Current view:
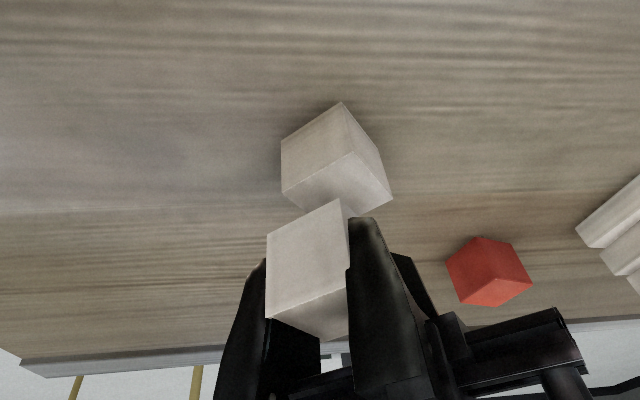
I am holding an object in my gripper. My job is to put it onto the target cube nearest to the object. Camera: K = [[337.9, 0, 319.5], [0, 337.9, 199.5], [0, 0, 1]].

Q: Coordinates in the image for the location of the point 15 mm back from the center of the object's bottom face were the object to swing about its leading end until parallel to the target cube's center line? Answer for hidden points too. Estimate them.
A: [330, 275]

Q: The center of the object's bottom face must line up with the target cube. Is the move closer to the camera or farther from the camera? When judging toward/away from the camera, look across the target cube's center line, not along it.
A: Closer

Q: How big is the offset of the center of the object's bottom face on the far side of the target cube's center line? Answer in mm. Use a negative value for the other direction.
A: 6.8

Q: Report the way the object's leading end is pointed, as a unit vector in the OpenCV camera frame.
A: [-0.08, -0.75, 0.66]

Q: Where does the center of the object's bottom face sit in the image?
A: [326, 236]

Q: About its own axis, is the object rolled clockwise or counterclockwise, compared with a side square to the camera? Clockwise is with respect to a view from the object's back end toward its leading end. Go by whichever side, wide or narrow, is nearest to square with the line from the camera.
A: Counterclockwise

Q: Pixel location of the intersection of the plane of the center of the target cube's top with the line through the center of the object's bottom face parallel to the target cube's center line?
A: [323, 211]

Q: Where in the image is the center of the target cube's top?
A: [339, 196]

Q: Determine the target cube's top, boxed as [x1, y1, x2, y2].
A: [280, 151, 394, 231]

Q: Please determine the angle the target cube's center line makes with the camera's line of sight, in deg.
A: 48.0
